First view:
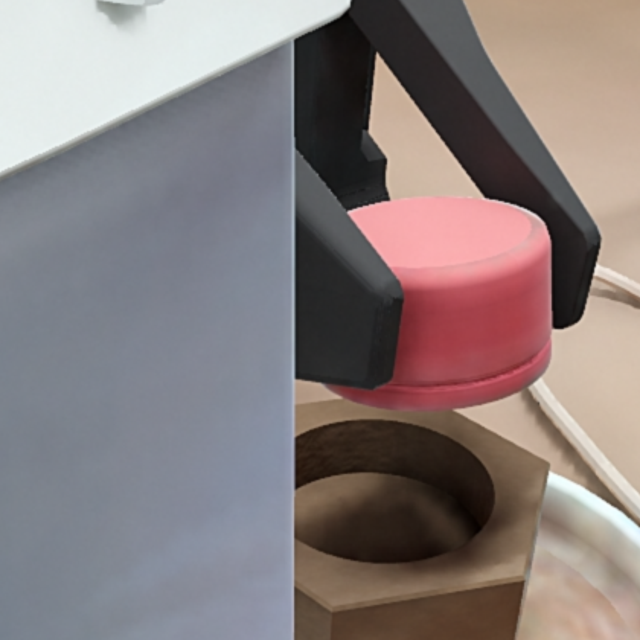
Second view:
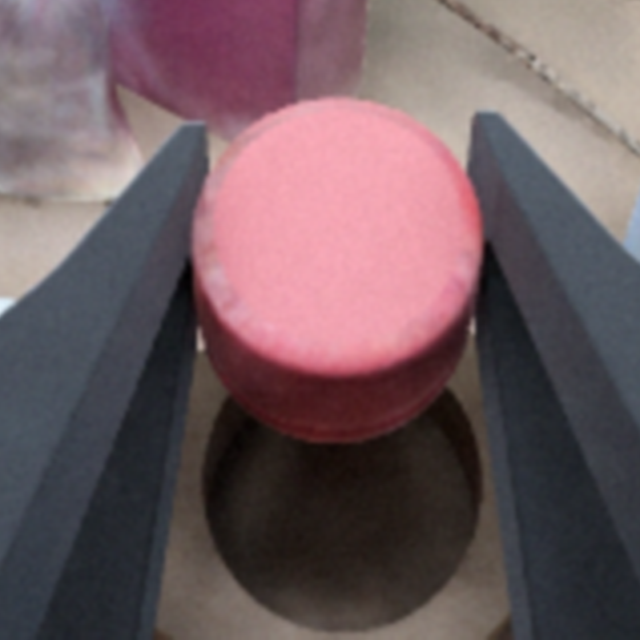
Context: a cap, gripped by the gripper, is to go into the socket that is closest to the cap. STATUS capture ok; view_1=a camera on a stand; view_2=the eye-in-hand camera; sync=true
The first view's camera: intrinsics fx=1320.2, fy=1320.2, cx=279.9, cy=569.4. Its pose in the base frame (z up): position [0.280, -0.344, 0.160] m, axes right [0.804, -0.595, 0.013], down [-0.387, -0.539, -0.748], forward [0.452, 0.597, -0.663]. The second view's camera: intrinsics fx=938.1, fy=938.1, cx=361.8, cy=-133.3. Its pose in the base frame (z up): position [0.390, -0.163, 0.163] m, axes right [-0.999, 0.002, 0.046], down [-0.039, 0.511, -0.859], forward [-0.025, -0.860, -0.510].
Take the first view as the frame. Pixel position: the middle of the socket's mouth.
(377, 486)
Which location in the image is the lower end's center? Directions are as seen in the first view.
(430, 359)
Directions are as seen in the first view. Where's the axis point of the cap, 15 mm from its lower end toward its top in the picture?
(427, 252)
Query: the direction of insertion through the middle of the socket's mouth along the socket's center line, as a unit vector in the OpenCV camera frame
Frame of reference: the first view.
[-0.01, 0.75, 0.66]
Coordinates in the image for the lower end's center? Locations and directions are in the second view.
(335, 293)
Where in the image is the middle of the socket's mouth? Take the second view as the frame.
(343, 464)
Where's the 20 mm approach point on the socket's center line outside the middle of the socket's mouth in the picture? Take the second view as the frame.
(349, 372)
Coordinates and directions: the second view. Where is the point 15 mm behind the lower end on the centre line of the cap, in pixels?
(338, 228)
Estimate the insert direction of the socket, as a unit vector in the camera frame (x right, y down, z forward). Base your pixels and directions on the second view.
[-0.05, 0.86, 0.51]
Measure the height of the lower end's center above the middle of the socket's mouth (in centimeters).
2.5 cm
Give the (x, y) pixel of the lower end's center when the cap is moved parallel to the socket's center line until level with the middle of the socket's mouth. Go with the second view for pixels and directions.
(329, 412)
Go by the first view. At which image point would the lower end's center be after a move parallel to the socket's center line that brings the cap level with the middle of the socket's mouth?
(415, 503)
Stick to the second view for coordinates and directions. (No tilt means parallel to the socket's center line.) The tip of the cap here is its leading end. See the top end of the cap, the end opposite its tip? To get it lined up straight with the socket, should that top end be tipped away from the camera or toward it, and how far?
Away from the camera, 10 degrees.
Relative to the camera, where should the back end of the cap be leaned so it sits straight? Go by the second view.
Away from the camera
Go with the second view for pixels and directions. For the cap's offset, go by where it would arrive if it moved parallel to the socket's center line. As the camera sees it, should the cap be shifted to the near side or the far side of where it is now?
the near side
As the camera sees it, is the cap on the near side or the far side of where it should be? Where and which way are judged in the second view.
the far side
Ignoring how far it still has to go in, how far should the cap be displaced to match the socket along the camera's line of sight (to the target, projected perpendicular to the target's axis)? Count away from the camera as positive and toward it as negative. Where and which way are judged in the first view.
+3 mm
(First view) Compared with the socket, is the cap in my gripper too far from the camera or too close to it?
It's too close to the camera.
